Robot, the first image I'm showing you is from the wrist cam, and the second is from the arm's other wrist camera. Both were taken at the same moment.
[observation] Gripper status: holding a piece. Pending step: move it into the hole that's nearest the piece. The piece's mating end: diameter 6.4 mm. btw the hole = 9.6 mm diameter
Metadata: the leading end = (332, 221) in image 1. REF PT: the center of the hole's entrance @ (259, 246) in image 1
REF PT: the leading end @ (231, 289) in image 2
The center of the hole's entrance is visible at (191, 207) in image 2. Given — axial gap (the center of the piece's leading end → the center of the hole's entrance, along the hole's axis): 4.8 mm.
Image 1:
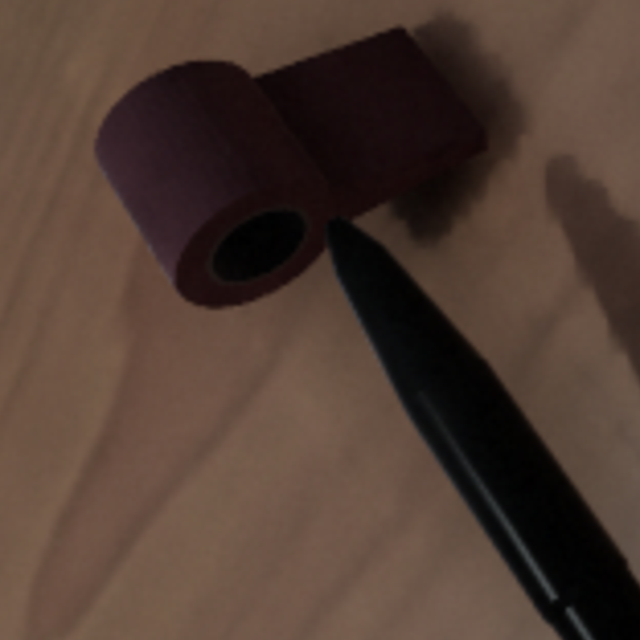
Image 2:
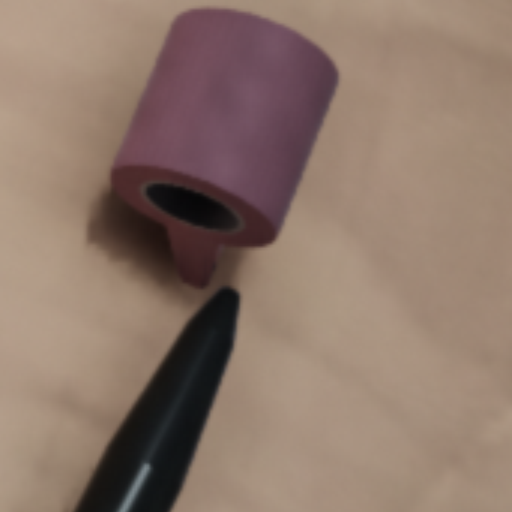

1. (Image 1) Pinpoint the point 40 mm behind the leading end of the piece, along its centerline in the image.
(580, 578)
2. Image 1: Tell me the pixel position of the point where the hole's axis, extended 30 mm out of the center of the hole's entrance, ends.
(423, 491)
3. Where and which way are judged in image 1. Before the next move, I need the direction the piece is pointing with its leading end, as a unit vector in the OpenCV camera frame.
[-0.58, -0.73, 0.37]
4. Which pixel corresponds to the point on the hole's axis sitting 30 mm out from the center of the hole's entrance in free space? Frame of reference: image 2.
(76, 492)
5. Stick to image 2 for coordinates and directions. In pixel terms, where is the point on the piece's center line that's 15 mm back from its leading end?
(165, 424)
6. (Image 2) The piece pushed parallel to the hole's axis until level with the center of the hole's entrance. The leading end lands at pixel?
(249, 245)
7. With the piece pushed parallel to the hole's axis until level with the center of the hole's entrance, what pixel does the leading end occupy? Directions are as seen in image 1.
(307, 185)
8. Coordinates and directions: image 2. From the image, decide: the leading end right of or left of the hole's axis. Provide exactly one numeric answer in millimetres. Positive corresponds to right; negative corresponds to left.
6.5
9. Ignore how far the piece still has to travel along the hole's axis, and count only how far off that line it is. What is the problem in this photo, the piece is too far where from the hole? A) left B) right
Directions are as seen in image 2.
B
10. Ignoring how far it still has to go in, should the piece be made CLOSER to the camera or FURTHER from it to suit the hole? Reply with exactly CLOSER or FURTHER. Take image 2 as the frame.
CLOSER
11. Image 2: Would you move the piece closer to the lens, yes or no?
Yes
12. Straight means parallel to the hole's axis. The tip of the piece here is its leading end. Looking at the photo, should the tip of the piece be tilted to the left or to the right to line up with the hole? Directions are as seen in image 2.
To the left.
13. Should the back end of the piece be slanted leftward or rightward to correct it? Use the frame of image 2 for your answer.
It should be slanted rightward.
